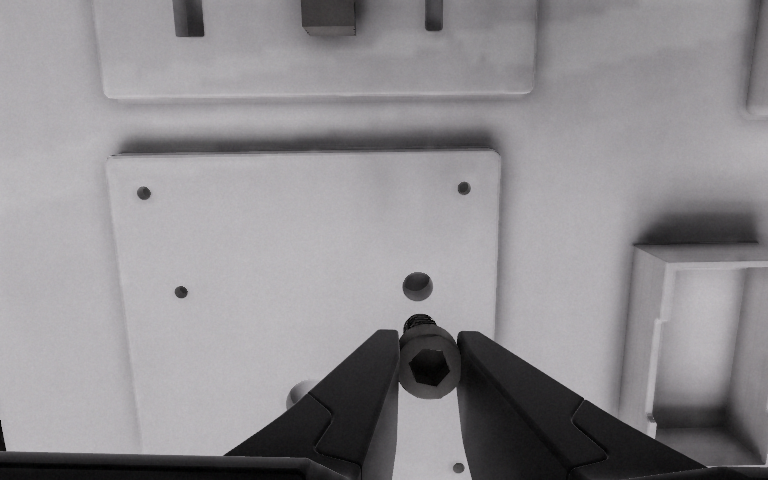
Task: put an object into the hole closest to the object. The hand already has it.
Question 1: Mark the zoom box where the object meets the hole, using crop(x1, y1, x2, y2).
crop(330, 240, 530, 440)
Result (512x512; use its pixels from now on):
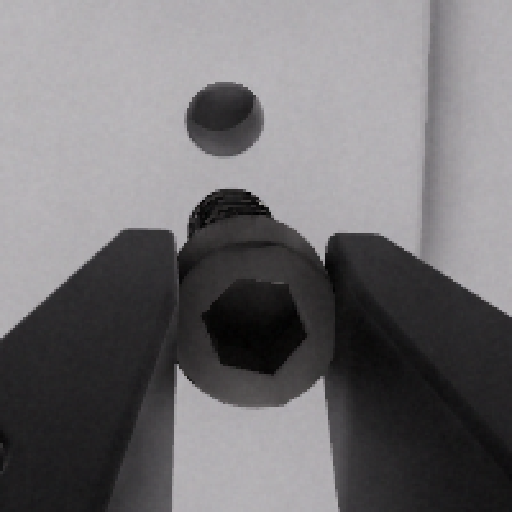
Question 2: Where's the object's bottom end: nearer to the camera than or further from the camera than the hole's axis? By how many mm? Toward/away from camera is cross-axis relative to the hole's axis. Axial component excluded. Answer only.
further, 0.4 mm
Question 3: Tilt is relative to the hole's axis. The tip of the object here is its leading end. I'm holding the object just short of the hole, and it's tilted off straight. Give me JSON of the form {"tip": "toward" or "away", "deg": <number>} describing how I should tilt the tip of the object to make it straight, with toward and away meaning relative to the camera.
{"tip": "toward", "deg": 8.6}
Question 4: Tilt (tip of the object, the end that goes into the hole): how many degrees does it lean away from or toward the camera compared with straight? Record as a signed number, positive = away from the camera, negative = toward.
8.6°
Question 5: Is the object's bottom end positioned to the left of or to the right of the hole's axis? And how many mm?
left, 2.1 mm
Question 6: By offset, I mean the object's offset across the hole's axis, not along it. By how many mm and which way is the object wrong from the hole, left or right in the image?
2.1 mm left
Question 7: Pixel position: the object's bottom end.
[230, 230]
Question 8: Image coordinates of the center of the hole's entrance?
[225, 119]
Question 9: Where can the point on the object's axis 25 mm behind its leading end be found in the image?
[251, 312]
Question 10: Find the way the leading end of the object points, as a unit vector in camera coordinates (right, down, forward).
[0.00, -0.08, 1.00]
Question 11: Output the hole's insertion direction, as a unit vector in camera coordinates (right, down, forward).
[-0.02, -0.23, 0.97]
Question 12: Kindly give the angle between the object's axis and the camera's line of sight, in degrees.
14.5°
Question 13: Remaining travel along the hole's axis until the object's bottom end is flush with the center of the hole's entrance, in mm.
30.7 mm
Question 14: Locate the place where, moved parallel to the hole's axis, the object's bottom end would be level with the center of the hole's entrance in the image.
[207, 126]
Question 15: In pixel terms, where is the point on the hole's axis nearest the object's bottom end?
[251, 221]
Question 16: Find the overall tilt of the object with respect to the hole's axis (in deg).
8.6°
